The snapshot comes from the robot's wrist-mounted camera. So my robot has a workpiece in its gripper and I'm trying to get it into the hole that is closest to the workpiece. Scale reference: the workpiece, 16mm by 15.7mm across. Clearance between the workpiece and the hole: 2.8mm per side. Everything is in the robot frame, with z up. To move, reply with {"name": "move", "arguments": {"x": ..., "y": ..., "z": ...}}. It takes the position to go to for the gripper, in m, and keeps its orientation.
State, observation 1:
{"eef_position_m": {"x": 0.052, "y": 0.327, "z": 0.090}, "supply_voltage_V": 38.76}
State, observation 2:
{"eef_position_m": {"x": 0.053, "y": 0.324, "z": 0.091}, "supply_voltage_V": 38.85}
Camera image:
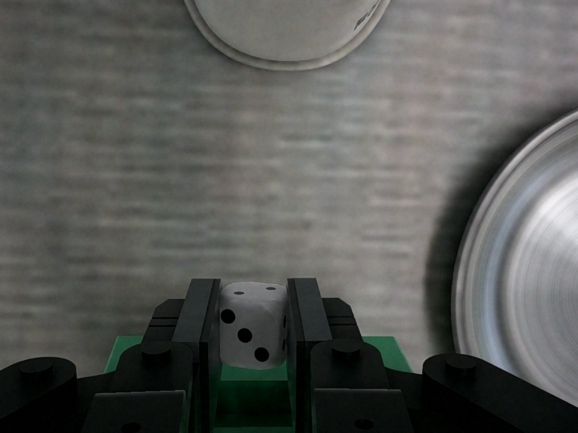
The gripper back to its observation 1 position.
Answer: {"name": "move", "arguments": {"x": 0.052, "y": 0.327, "z": 0.090}}
